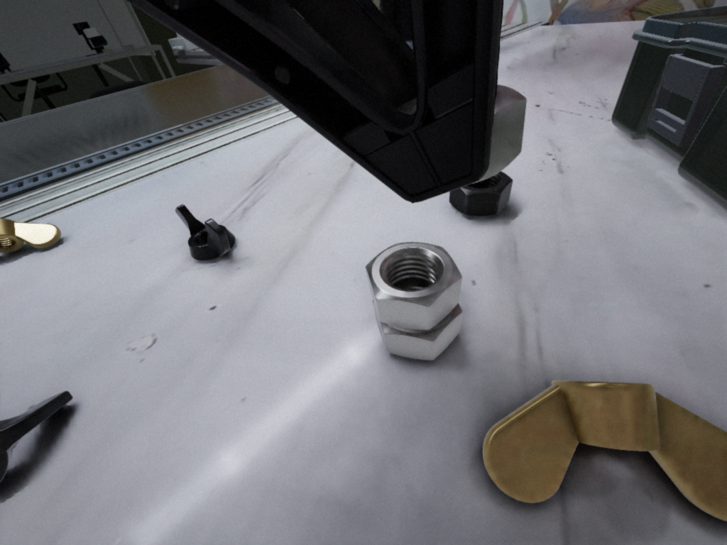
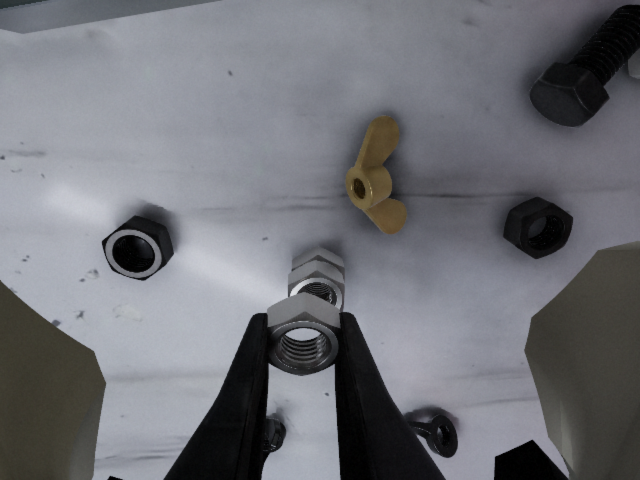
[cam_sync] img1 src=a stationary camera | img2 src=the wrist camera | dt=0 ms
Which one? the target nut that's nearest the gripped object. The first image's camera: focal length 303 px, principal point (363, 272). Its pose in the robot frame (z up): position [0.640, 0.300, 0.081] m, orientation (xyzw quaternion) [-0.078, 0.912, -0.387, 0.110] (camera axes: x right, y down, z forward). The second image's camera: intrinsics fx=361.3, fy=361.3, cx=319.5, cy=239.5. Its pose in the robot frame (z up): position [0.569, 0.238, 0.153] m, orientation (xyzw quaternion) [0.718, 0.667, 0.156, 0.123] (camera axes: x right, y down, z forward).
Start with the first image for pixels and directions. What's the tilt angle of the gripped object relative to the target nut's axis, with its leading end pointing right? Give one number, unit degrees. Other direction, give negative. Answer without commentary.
6

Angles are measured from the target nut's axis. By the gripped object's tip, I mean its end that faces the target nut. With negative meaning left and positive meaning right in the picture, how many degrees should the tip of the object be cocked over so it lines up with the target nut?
-6°

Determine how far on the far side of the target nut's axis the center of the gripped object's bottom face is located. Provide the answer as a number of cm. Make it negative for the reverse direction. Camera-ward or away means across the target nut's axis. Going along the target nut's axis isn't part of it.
0.45

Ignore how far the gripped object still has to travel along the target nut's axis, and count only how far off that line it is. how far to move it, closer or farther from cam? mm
closer, 4.5 mm
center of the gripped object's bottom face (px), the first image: (451, 163)
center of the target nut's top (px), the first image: (411, 267)
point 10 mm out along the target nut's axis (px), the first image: (410, 237)
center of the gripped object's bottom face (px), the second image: (302, 322)
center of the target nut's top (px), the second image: (315, 300)
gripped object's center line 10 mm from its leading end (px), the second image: (303, 343)
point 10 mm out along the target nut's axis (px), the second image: (317, 314)
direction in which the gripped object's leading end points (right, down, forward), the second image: [-0.05, -0.47, 0.88]
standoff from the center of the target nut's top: 2.65 cm
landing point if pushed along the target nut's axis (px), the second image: (301, 282)
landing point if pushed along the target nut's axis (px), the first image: (446, 256)
